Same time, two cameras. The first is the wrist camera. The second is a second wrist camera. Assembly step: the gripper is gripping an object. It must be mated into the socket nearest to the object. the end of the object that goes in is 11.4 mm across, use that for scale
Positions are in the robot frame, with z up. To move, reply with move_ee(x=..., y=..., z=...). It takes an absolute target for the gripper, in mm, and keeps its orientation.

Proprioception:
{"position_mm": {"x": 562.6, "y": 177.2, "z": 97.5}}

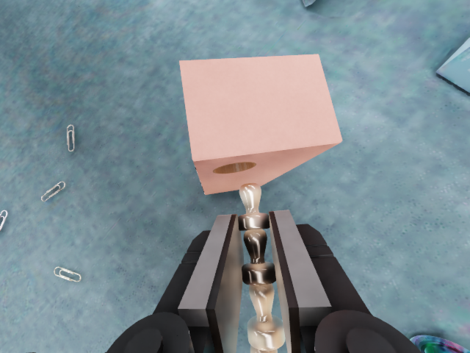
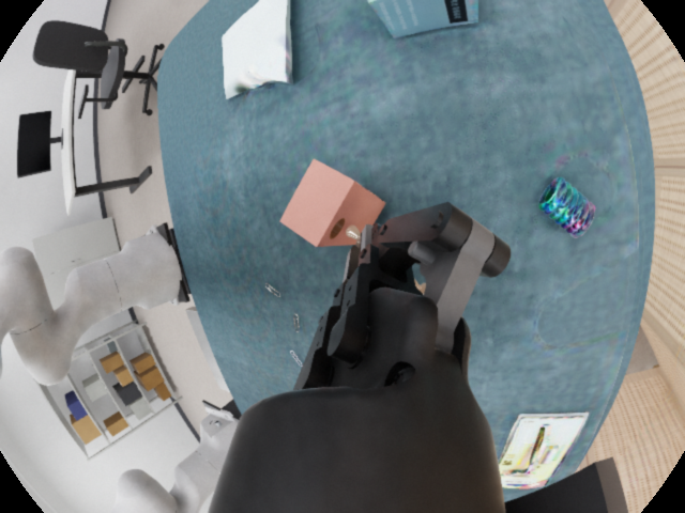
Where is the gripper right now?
{"x": 562.6, "y": 177.2, "z": 97.5}
